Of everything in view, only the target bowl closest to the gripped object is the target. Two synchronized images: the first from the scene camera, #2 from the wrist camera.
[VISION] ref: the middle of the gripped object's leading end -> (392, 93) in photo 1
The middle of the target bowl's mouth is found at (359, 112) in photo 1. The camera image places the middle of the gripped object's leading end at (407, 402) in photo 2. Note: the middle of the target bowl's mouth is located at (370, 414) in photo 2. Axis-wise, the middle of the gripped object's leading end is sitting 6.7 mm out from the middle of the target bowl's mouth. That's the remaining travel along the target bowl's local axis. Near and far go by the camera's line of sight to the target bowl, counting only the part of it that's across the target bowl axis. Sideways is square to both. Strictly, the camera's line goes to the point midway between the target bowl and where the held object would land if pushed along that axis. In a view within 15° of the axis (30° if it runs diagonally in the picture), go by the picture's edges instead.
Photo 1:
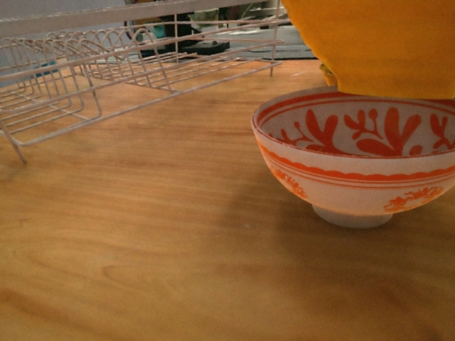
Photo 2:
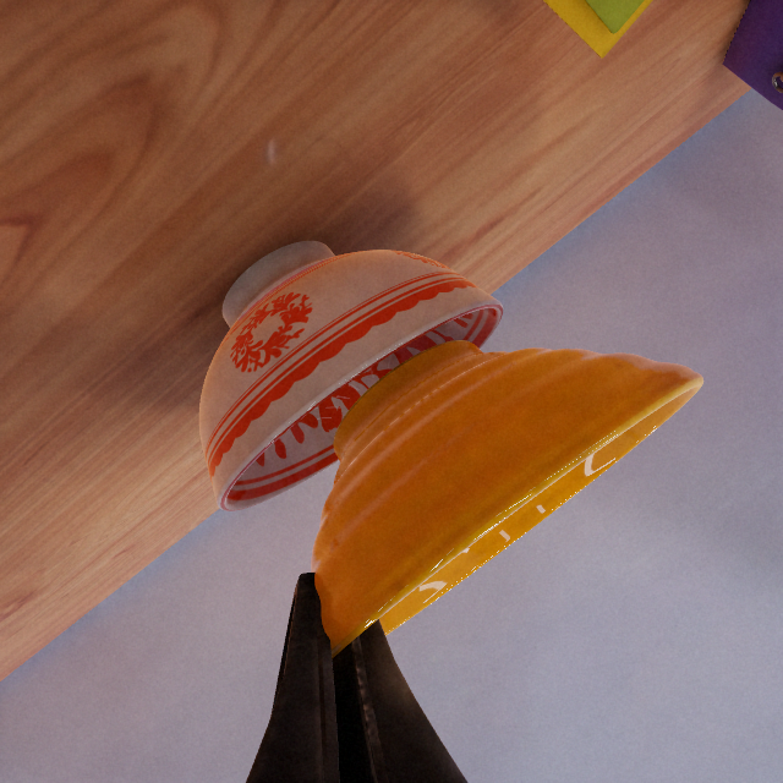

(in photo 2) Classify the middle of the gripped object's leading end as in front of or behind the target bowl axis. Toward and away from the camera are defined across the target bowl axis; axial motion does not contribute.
In front
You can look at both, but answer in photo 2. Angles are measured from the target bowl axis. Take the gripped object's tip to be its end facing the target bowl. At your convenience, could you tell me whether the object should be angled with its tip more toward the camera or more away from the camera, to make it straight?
Toward
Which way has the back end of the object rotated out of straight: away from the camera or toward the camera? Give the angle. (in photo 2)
Toward the camera, 12°
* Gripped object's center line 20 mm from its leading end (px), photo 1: (399, 54)
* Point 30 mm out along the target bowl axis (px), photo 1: (365, 53)
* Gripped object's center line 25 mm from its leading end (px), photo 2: (455, 464)
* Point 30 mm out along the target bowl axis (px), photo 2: (421, 485)
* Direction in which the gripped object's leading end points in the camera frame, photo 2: [-0.56, -0.74, 0.39]
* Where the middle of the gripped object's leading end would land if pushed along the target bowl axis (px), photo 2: (395, 386)
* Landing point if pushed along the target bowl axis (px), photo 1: (390, 105)
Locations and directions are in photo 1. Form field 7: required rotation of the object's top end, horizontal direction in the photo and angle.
Left, 3°
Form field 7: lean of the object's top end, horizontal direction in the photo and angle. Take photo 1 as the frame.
Right, 3°
